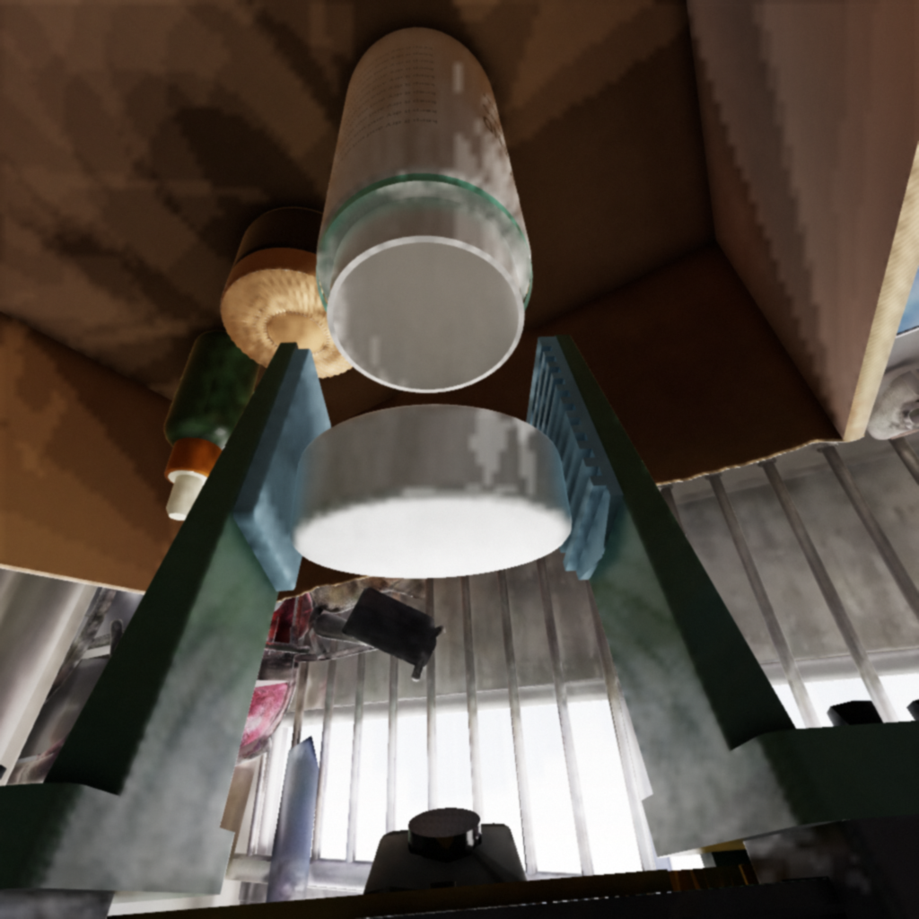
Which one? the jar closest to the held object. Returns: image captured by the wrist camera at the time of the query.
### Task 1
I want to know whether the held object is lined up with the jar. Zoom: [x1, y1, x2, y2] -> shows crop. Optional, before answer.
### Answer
[150, 90, 630, 570]
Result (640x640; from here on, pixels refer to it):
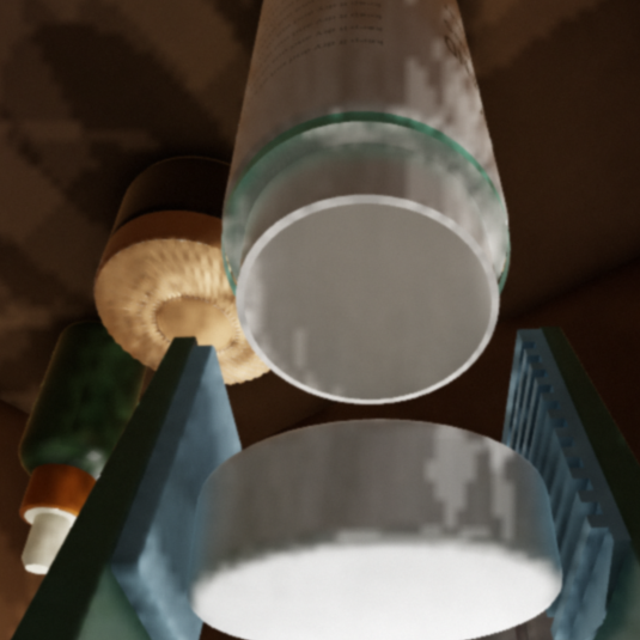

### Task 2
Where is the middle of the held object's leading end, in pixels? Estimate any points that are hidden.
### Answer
(376, 510)

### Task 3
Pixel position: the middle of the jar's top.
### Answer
(370, 318)

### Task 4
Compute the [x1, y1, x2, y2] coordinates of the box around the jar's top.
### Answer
[235, 194, 499, 403]

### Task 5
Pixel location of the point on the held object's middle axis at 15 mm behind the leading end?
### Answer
(378, 608)

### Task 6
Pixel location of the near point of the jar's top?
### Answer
(366, 193)

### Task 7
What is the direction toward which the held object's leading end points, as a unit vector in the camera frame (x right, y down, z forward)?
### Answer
[-0.05, -0.89, 0.46]

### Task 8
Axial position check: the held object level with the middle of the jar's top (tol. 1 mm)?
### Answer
No

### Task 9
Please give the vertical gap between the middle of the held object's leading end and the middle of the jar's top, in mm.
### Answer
32 mm

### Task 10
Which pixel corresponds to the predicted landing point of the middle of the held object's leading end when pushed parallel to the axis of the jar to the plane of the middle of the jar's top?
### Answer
(372, 358)

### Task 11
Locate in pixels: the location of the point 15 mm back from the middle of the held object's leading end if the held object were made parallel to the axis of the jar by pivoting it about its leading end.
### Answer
(378, 605)

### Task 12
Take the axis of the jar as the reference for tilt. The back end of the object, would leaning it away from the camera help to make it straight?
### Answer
No

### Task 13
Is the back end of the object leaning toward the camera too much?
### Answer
No

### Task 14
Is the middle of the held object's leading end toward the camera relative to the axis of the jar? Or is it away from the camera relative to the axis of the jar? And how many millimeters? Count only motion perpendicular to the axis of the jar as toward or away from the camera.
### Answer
Away, 9 mm
